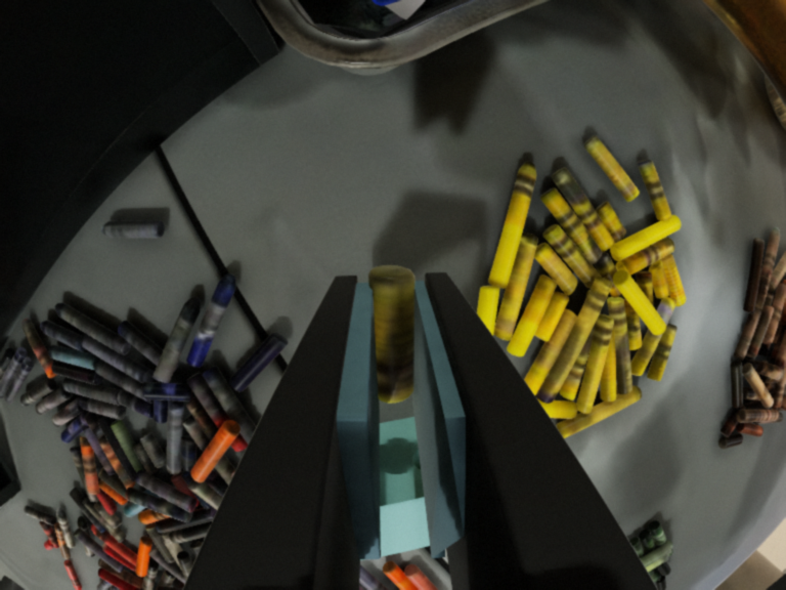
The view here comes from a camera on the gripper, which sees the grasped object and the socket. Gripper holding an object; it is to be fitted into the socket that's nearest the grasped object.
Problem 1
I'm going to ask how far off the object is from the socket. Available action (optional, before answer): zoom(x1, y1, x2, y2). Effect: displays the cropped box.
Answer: zoom(160, 200, 530, 570)
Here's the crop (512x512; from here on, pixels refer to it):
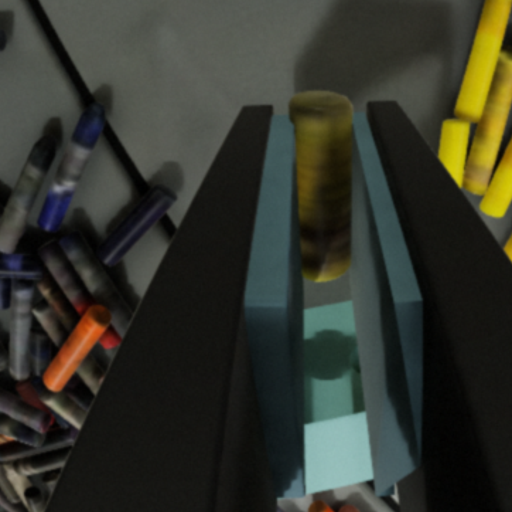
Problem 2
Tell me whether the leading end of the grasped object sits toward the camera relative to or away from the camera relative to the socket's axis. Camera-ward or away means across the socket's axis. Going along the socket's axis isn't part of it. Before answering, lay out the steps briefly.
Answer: Leading end at (324, 271), socket at (374, 358)
Gap along the axis ≈ 29.2 mm
Pushed straight in, it lands at (331, 390)
Its miss has a component of 31.4 px toward the camera
Scale that way ≈ 3.91 px/mm
Offset = 31.4 / 3.91 = 8.0 mm
Answer: toward
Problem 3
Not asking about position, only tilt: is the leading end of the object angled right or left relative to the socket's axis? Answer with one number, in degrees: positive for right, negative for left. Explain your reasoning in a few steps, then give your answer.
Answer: Leading end at (324, 271)
20 mm back along its center line: (322, 149)
If it were straight, that would be at (317, 151)
The difference has a component of 4.9 px right
At about 7.58 px/mm, that's 4.9 / 7.58 = 0.6 mm
Its tail end leans asin(0.6 / 20) = 2° that way, so its leading end points left
Answer: -2
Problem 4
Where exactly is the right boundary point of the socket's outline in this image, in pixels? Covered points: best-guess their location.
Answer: (398, 357)
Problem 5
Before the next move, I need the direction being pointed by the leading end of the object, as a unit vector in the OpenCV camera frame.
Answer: [0.01, 0.92, 0.38]
